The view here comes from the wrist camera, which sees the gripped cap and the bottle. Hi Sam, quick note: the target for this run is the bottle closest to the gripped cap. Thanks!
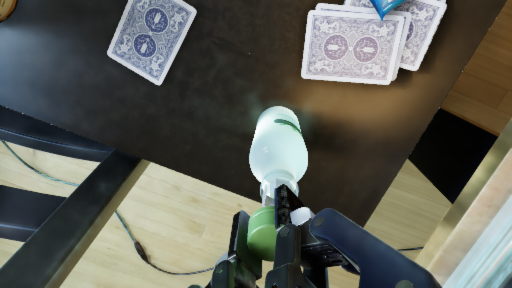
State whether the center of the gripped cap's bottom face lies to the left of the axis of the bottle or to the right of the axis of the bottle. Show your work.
Leading end at (272, 224), bottle at (279, 202)
Gap along the axis ≈ 15.7 mm
Pushed straight on, it lands at (272, 209)
Its miss has a component of 7.2 px to the left
Scale that way ≈ 1.59 px/mm
Offset = 7.2 / 1.59 = 4.5 mm
=> left
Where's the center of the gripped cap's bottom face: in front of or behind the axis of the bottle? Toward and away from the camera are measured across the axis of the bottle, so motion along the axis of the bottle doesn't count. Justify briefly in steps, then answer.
Leading end at (272, 224), bottle at (279, 202)
Gap along the axis ≈ 15.7 mm
Pushed straight on, it lands at (272, 209)
Its miss has a component of 7.3 px away from the viewer
Scale that way ≈ 1.38 px/mm
Offset = 7.3 / 1.38 = 5.3 mm
=> behind
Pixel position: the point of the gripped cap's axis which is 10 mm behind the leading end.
(272, 236)
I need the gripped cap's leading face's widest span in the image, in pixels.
47
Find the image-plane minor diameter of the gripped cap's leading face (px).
36
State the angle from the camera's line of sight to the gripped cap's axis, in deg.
41
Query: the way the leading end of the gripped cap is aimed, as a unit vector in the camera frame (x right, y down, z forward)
[0.04, -0.45, 0.89]
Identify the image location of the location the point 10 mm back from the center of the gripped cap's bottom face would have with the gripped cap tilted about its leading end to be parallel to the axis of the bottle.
(271, 235)
